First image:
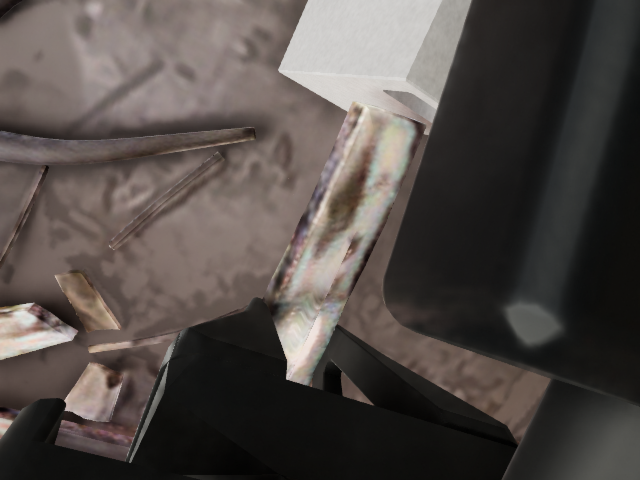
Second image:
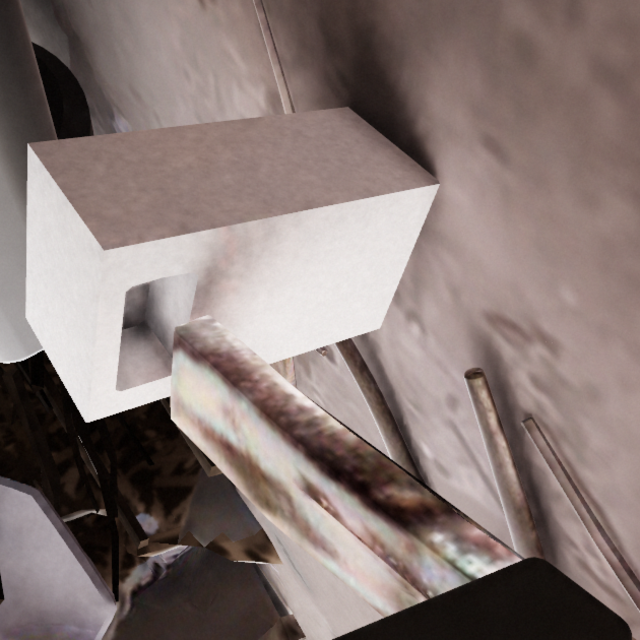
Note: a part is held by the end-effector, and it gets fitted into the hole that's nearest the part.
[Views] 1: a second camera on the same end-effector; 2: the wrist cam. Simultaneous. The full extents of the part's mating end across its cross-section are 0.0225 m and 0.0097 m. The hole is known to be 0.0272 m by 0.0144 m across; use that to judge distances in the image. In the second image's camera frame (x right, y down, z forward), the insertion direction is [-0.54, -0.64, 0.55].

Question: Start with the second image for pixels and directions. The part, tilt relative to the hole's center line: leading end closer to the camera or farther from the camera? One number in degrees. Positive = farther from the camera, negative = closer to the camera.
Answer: 2

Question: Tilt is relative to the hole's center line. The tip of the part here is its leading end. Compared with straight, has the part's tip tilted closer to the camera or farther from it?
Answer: Farther from the camera.

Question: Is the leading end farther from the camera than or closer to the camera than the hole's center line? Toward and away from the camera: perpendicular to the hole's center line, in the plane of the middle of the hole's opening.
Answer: farther

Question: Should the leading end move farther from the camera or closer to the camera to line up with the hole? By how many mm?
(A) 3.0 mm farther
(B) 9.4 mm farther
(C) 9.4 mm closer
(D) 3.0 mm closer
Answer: C

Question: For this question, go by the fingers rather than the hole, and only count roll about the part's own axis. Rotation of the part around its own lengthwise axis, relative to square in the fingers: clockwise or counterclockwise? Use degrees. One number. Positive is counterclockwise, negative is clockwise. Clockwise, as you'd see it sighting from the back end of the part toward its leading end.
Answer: -21

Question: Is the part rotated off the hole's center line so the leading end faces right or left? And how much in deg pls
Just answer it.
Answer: 11° left

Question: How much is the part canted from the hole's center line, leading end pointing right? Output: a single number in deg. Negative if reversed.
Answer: -11
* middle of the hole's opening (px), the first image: [429, 113]
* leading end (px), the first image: [392, 110]
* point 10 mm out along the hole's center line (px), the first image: [413, 147]
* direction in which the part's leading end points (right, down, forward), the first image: [0.37, -0.87, -0.31]
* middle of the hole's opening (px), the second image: [155, 333]
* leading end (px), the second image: [186, 363]
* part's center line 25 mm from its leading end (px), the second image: [273, 438]
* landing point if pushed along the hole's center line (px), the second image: [178, 353]
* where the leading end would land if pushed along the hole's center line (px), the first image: [397, 99]
